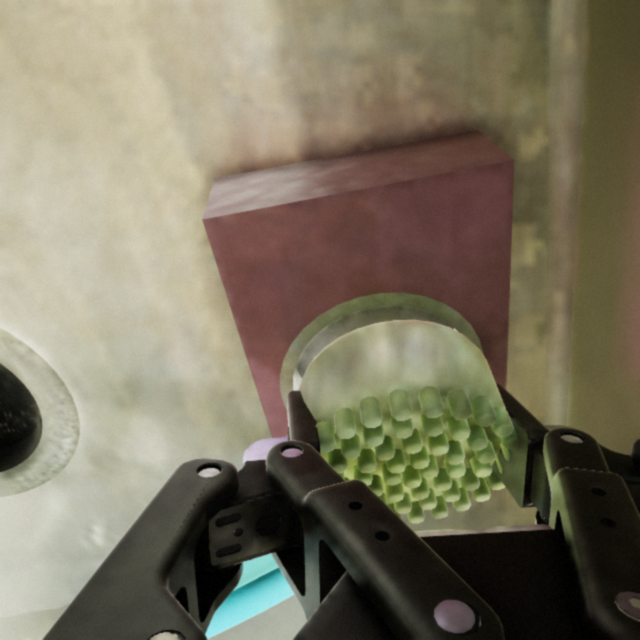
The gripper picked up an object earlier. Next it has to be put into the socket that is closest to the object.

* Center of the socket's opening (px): x=382, y=380
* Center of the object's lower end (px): x=391, y=380
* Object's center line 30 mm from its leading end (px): x=407, y=461
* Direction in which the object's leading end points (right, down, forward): [-0.07, -0.69, 0.72]
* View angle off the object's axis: 51.6 degrees
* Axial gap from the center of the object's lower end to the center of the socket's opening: 10.2 mm
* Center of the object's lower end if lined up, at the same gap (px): x=387, y=400
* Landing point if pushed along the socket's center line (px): x=385, y=361

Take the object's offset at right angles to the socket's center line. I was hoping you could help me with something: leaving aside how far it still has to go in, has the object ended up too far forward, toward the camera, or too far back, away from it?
forward

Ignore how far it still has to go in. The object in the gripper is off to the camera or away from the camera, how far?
To the camera, 8.1 mm.

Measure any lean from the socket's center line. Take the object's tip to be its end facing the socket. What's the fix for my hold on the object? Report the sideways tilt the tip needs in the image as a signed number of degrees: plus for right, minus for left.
-2.7°

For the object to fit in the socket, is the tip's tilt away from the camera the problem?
No

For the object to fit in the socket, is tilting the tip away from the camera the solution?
Yes
